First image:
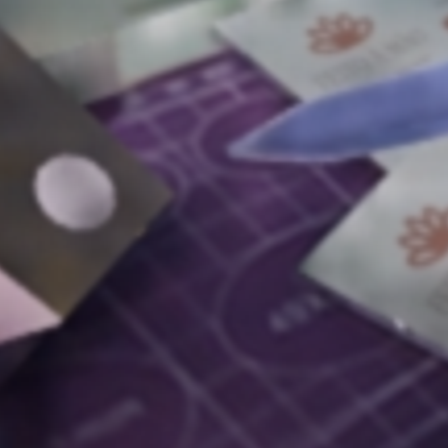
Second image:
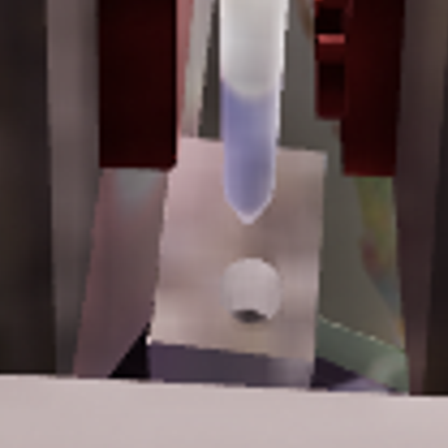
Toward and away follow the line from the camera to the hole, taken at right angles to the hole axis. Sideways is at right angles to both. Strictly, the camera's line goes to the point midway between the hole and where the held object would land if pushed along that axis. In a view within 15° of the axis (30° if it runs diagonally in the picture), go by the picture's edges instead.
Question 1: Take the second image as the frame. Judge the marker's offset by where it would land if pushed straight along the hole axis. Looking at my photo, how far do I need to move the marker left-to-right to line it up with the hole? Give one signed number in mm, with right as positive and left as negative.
+1 mm
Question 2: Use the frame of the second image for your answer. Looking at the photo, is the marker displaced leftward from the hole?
Yes
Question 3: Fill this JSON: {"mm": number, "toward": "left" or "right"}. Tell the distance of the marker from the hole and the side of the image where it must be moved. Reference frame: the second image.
{"mm": 1, "toward": "right"}
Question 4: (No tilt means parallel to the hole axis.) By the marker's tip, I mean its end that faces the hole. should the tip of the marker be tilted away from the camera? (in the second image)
no
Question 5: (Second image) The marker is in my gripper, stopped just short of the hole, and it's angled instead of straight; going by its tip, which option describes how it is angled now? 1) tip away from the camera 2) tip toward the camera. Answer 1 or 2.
1
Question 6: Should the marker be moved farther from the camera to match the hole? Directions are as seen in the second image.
Yes
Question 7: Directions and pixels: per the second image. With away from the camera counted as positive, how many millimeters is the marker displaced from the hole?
-3 mm
